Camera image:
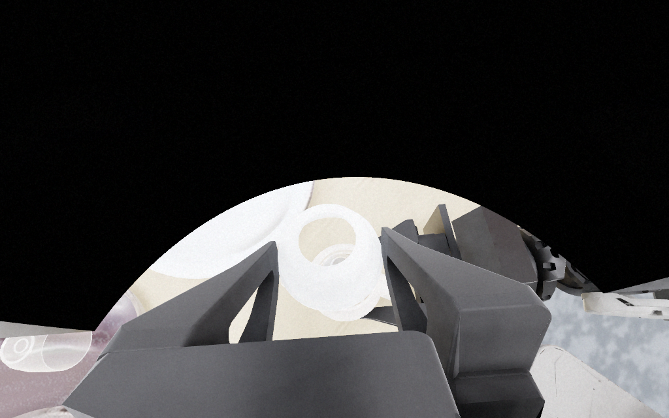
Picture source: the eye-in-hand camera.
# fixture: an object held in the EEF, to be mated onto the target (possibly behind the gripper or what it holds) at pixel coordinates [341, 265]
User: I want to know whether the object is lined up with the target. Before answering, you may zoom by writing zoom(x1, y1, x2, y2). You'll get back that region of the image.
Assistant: zoom(240, 160, 420, 340)
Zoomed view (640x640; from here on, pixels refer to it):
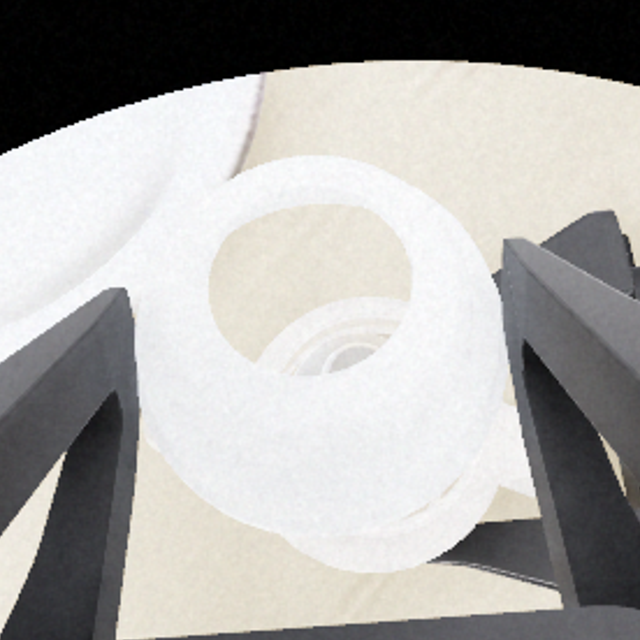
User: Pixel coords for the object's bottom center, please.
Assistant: (321, 347)
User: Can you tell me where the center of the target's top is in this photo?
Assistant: (359, 375)
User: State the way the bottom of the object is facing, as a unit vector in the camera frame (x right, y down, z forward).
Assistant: [0.05, 0.51, 0.86]
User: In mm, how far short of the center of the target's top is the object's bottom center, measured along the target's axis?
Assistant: Unclear when looking along the axis: about 12 to 30 mm. A side view would settle it.
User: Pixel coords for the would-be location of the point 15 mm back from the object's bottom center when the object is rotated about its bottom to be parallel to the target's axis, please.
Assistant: (317, 321)
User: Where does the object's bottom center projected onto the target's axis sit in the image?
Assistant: (360, 351)
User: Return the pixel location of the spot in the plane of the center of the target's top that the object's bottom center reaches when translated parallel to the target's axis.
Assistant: (324, 372)
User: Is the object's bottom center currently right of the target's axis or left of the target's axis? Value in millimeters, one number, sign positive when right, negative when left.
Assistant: -5.5
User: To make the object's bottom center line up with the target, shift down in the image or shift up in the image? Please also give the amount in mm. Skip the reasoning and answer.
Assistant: 0.5 mm down
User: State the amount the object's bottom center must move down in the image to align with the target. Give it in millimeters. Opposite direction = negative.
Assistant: 0.5
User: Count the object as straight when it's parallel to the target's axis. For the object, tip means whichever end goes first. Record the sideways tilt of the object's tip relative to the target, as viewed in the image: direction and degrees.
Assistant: Right, 2°
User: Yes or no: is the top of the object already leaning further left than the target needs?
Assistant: yes
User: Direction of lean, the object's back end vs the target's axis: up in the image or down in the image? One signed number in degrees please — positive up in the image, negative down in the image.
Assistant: 8
